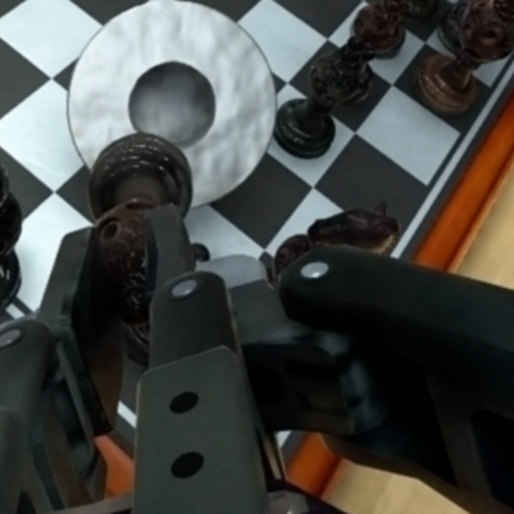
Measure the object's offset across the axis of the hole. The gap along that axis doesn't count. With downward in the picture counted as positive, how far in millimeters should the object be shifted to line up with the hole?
-17 mm
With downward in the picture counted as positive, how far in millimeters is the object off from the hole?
+17 mm
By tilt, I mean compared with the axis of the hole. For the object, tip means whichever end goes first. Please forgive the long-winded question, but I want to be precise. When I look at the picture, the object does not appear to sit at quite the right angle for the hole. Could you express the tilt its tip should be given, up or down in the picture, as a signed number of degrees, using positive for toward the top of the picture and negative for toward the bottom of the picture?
-10.5°
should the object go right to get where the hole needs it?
yes
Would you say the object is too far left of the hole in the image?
Yes
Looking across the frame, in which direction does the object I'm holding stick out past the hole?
To the left.
